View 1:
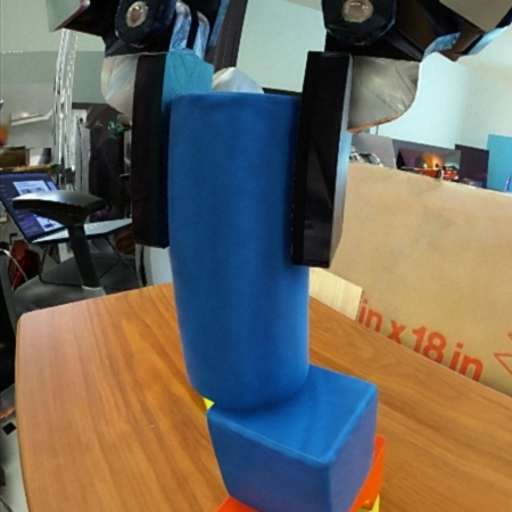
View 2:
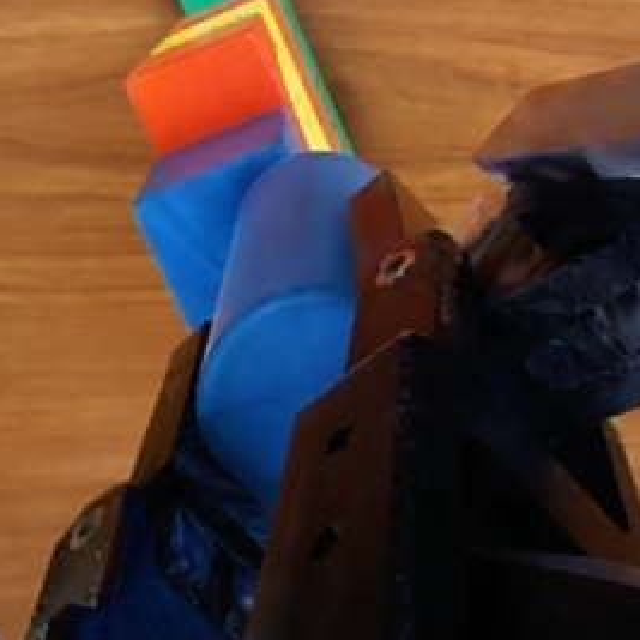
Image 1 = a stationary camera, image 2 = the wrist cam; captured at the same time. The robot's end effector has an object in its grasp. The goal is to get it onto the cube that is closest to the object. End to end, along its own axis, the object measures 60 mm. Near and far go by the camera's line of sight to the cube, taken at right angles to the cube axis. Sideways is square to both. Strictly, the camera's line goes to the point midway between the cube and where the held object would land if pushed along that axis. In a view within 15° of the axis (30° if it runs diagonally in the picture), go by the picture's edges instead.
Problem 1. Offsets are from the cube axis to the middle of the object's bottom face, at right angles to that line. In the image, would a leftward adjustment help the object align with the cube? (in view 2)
Yes
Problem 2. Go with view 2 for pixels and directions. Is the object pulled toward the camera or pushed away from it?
pulled
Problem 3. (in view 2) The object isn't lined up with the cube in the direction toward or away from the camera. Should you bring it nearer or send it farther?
Farther
